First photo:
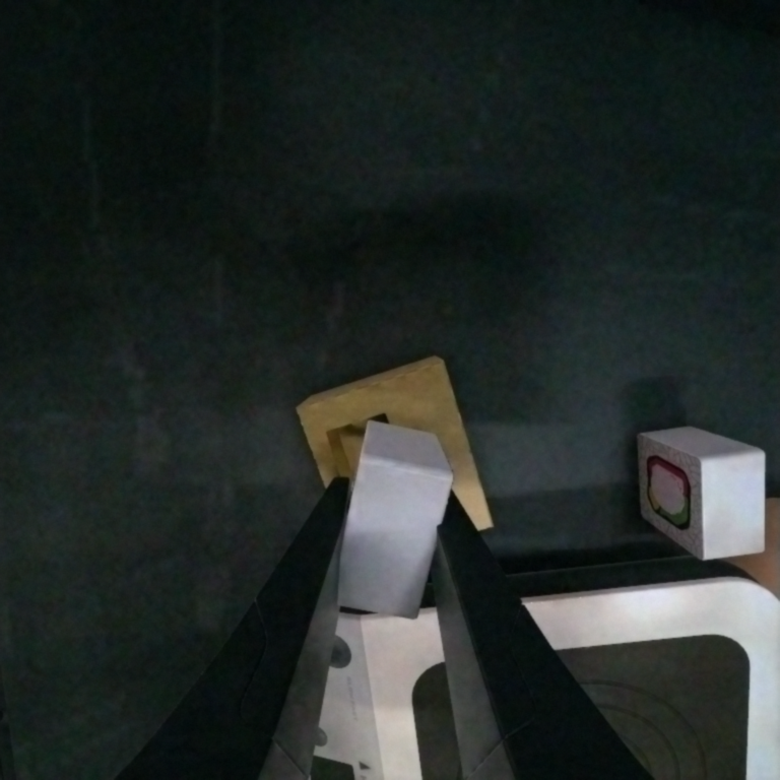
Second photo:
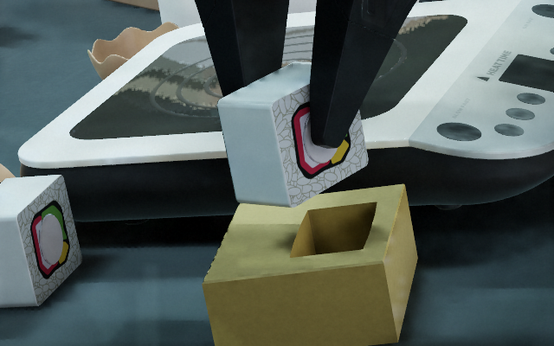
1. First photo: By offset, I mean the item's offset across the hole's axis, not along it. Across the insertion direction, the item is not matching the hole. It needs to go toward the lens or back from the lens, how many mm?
Back from the lens, 3.1 mm.

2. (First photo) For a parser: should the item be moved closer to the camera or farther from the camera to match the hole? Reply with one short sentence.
It should be moved farther from the camera.

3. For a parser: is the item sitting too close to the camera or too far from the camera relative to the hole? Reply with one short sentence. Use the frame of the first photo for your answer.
It is too close to the camera.

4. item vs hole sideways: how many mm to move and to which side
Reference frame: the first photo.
5.3 mm, left

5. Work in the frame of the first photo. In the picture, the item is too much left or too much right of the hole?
Too much right

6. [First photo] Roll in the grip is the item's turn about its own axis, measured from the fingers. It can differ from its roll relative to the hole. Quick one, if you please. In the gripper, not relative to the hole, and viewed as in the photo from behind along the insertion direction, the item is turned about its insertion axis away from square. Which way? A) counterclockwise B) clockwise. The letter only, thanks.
B

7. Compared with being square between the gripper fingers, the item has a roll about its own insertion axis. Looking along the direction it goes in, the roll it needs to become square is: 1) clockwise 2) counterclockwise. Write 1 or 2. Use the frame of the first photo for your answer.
2

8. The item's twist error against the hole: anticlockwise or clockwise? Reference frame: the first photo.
The twist error is clockwise.

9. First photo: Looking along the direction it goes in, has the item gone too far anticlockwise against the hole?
No

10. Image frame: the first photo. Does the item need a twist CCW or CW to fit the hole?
It needs a 30° twist CCW.
